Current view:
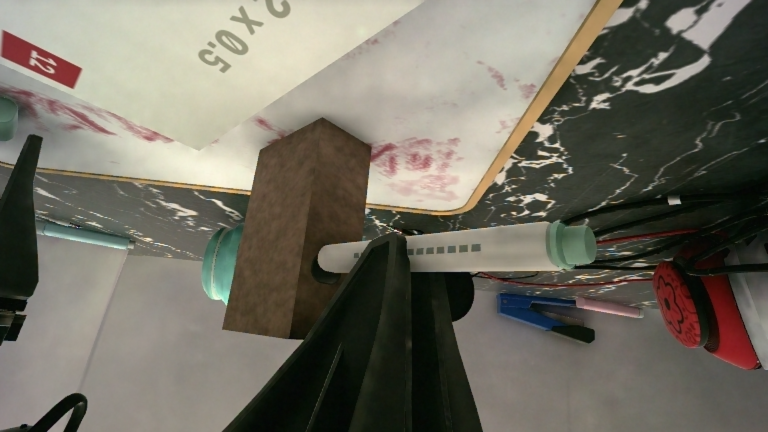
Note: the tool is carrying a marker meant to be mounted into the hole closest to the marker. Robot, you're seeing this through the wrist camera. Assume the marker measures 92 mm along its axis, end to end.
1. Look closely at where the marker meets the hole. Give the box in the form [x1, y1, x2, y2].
[260, 220, 360, 320]
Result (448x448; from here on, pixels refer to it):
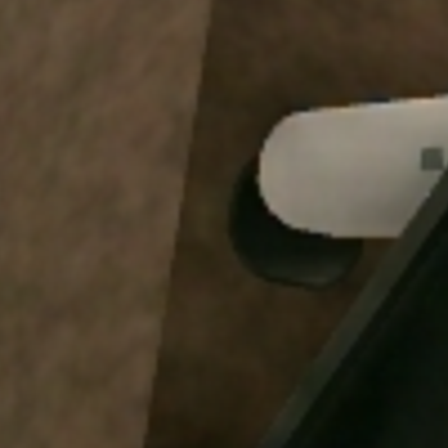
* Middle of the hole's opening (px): (299, 219)
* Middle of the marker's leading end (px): (316, 175)
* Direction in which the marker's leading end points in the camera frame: [-0.69, 0.12, 0.71]
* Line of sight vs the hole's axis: 39 degrees
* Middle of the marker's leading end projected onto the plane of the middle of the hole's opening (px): (274, 179)

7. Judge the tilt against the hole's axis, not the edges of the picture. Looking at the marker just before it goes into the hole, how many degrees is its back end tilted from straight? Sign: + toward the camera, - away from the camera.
+5°

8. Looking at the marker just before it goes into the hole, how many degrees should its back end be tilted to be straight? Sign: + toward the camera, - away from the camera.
-5°

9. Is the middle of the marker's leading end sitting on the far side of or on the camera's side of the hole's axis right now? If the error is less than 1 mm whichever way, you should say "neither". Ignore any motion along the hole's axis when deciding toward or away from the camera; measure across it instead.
Camera's side

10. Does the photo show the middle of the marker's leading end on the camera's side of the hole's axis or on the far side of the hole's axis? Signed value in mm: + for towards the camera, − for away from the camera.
3
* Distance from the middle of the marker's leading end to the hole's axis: 5 mm
